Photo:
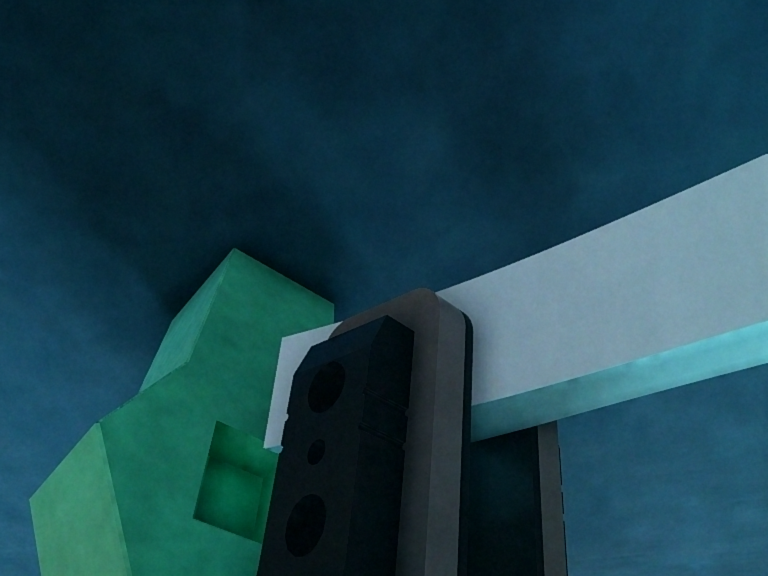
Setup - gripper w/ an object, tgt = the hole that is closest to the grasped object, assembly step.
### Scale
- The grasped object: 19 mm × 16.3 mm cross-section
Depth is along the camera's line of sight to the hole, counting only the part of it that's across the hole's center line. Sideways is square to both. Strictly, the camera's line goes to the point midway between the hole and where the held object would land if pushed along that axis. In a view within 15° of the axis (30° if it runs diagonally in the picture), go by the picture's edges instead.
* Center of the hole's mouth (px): (247, 483)
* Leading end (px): (311, 407)
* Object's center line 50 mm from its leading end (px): (584, 311)
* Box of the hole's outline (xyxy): [192, 420, 293, 550]
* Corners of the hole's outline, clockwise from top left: (216, 420), (293, 454), (280, 550), (192, 518)
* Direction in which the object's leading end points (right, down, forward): [-0.73, 0.34, 0.60]
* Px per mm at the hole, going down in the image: 5.4
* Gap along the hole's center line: 25 mm
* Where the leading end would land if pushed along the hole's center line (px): (234, 472)
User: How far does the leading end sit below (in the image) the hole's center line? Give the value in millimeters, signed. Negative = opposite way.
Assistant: -3
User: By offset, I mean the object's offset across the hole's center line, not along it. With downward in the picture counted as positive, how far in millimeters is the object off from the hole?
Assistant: -3 mm
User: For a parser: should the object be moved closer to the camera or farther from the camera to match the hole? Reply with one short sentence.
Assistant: It should be moved farther from the camera.
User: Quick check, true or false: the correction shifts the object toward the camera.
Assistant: False
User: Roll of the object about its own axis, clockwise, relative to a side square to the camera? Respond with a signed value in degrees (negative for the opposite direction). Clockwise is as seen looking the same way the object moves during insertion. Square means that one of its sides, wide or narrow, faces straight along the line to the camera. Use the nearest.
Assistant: 34.3
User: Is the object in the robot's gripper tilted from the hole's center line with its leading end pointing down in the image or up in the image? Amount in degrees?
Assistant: Up, 14.2°
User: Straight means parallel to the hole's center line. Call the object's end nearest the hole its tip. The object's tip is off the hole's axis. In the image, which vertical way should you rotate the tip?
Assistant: Down
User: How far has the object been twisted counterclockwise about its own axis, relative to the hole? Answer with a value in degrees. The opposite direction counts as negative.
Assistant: 7.5
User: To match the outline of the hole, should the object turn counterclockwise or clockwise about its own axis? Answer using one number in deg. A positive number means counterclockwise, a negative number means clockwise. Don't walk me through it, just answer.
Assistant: -7.5
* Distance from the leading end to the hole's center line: 3 mm
